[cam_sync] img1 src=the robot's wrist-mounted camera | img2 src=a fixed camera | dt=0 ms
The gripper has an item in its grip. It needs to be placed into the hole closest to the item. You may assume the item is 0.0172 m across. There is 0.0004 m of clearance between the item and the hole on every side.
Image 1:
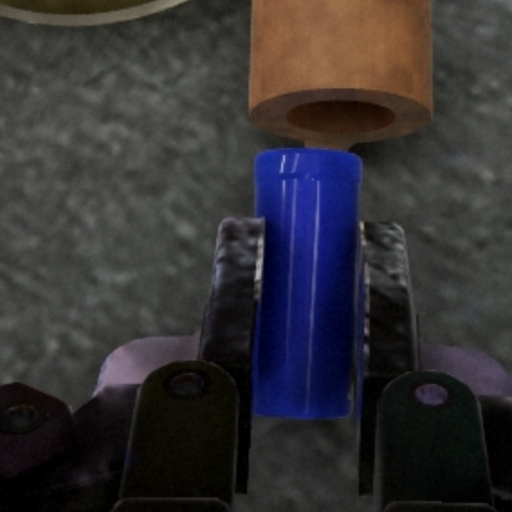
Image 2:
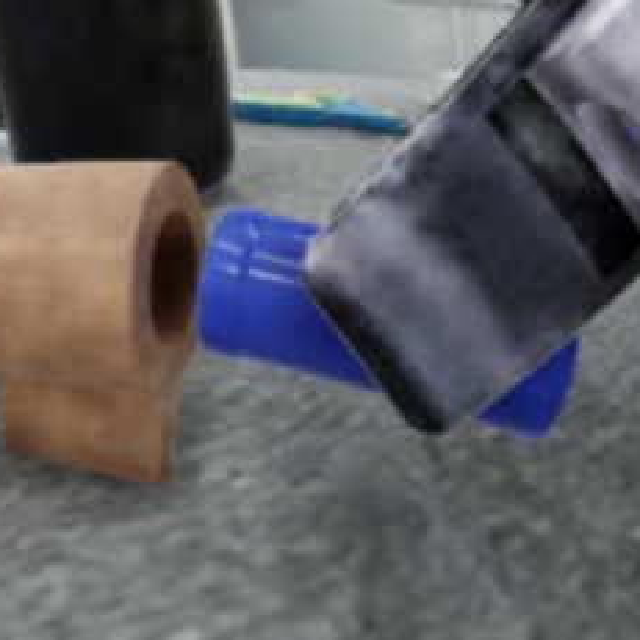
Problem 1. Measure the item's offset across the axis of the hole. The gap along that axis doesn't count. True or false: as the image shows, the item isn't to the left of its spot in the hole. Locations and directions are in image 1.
False
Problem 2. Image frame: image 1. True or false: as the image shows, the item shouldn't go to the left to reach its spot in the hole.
True
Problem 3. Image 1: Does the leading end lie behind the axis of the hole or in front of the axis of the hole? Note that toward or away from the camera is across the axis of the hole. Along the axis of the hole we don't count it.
In front
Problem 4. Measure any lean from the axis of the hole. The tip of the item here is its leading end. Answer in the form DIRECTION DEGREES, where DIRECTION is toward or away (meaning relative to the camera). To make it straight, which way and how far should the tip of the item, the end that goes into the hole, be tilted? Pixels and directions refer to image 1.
away 7
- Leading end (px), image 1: (308,155)
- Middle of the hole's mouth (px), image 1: (340,117)
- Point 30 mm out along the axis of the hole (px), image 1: (339,301)
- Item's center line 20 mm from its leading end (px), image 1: (305,281)
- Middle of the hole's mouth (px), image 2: (175,279)
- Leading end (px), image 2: (218,278)
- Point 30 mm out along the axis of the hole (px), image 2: (413,305)
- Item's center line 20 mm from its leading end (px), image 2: (387,319)
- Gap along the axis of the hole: 7.1 mm
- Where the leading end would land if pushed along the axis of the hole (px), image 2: (161,273)
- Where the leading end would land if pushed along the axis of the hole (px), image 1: (309,113)
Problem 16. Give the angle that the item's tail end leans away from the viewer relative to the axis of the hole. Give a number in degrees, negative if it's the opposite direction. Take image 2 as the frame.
1
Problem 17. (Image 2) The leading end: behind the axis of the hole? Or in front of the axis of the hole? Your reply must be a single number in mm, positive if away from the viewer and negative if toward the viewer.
-5.6
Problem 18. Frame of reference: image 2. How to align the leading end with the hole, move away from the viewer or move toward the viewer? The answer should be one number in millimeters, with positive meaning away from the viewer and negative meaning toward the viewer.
5.6
